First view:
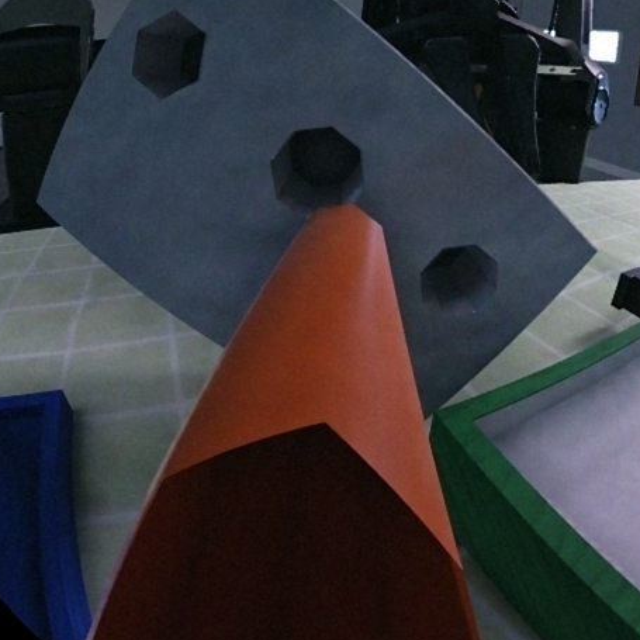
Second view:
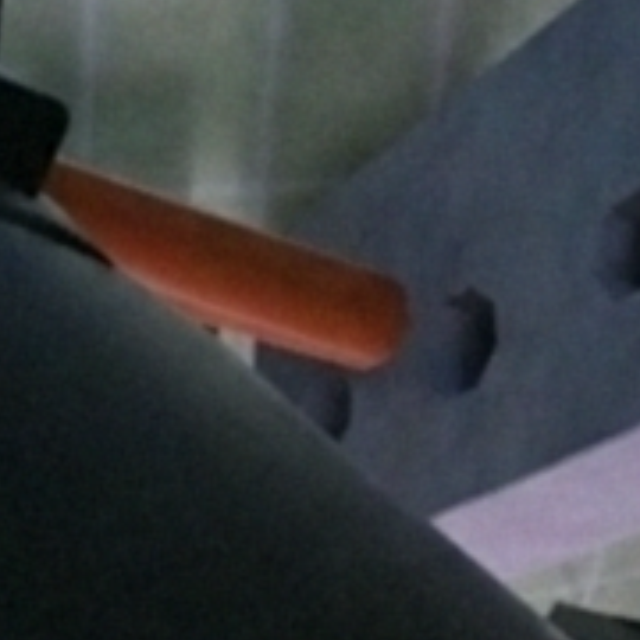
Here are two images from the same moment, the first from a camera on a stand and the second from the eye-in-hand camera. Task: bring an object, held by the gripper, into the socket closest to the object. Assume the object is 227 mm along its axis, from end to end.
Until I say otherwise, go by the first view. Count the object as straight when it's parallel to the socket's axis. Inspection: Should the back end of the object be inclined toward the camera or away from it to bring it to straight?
The back end should be inclined 8° away from the camera.
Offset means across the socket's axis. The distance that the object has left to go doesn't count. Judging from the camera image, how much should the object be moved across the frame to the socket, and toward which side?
6.2 mm toward the left
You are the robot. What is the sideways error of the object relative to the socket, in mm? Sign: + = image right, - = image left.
+6.2 mm
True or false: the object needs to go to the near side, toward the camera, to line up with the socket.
True
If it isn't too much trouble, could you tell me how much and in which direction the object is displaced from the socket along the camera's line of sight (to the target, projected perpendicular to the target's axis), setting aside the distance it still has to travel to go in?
10.9 mm away from the camera
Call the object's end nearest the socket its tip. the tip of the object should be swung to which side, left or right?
left
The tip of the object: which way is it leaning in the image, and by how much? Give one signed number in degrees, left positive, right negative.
-4°
